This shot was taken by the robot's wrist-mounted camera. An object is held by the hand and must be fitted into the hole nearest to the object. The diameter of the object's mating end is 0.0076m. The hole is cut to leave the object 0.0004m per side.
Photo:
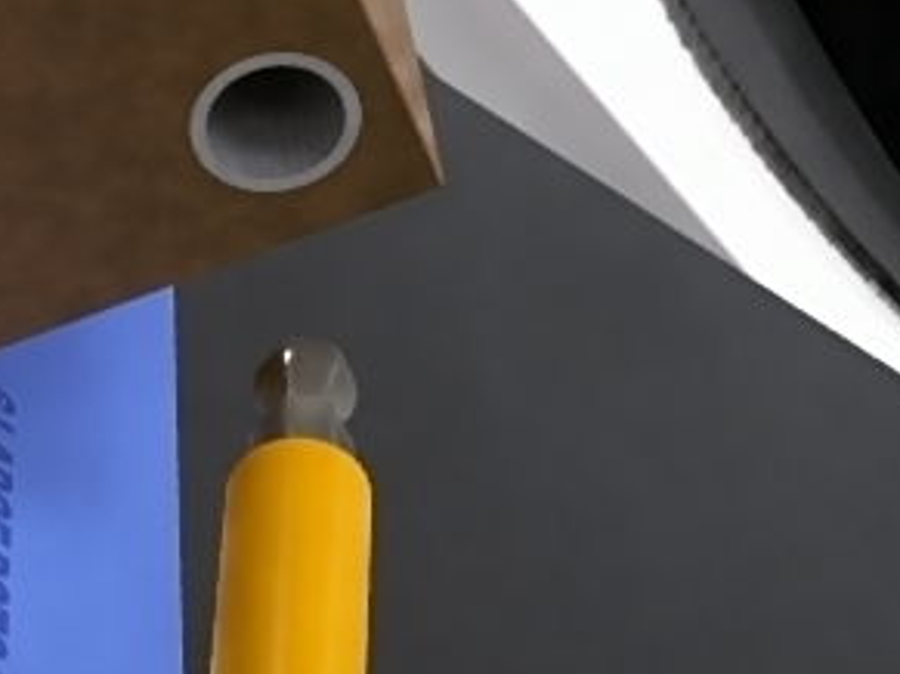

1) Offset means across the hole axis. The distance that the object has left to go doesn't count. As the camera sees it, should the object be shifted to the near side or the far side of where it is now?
the far side

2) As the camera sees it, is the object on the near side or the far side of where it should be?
the near side

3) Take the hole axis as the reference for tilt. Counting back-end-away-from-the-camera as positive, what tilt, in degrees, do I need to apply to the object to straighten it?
7.0 degrees

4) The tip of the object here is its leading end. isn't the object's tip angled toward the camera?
no

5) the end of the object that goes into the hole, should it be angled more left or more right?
left
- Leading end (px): (306, 365)
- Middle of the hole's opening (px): (275, 123)
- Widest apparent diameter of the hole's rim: 141 px
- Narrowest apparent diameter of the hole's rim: 112 px
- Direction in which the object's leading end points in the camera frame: [0.13, -0.64, 0.76]
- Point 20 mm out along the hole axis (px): (310, 336)
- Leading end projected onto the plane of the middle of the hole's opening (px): (266, 116)
